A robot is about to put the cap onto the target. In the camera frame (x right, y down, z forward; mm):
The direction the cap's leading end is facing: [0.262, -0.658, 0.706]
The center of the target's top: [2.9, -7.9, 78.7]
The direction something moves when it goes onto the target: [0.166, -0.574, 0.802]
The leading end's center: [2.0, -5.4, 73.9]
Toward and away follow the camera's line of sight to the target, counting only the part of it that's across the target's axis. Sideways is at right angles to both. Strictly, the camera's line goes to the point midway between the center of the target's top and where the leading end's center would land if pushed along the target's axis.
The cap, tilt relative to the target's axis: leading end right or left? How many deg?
right, 4°
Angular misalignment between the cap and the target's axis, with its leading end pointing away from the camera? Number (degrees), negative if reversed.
-8
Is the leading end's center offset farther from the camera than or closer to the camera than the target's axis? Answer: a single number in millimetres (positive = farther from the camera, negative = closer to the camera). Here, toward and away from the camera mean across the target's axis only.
-0.7
